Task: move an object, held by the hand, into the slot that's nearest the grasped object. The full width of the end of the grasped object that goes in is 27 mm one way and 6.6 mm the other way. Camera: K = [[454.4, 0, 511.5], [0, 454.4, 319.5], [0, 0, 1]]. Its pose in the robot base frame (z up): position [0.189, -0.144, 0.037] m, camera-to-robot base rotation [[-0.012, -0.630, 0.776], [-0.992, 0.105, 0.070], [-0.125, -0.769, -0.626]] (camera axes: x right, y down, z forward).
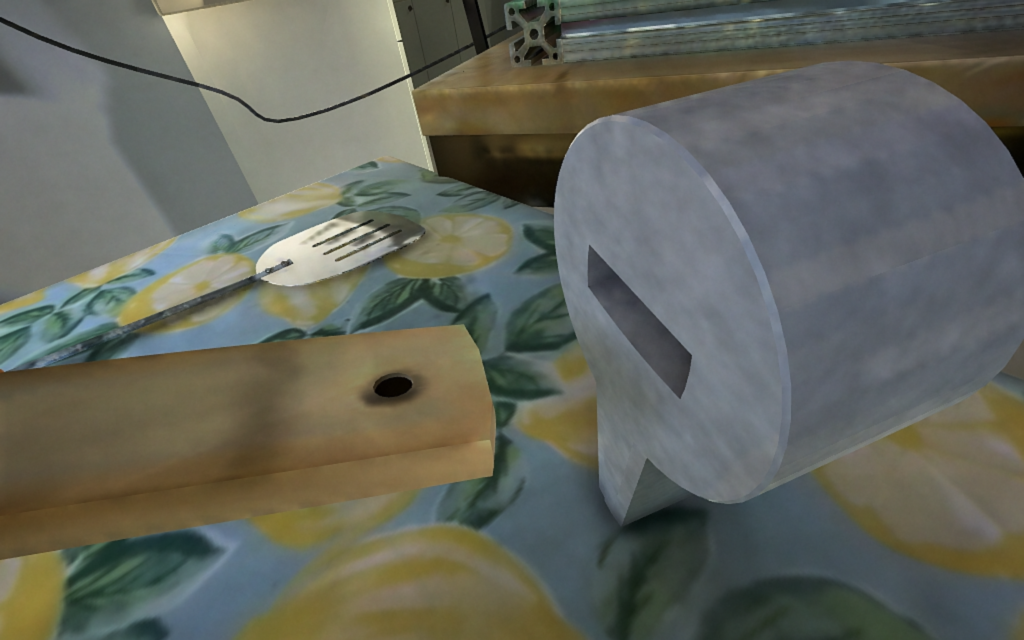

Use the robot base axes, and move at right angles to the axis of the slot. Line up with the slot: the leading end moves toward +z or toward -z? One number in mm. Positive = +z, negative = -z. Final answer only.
-4.7
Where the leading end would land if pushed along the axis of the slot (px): [662, 324]
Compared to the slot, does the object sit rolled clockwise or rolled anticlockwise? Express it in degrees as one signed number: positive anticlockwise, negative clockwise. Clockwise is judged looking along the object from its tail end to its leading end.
11
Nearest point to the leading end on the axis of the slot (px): [476, 370]
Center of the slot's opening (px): [630, 316]
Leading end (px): [488, 387]
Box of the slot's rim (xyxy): [587, 246, 690, 397]
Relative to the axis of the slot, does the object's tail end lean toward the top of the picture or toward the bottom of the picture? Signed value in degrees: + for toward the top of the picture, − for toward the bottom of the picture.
12
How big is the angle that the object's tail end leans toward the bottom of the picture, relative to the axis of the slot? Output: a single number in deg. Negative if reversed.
-12
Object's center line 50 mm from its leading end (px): [80, 441]
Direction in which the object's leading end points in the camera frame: [0.98, -0.10, 0.19]
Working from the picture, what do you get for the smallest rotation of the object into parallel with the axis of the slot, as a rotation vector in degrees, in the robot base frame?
[-9, -3, 8]
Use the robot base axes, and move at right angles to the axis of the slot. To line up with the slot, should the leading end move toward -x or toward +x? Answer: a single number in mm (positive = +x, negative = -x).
8.3
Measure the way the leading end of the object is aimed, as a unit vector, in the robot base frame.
[0.20, -0.97, -0.16]
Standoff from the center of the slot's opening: 28.3 mm
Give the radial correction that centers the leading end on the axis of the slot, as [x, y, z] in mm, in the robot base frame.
[8.3, 2.9, -4.7]
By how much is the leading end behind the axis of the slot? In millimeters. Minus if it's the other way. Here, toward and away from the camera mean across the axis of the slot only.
-9.6
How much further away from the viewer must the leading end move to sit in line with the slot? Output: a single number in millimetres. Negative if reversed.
9.6
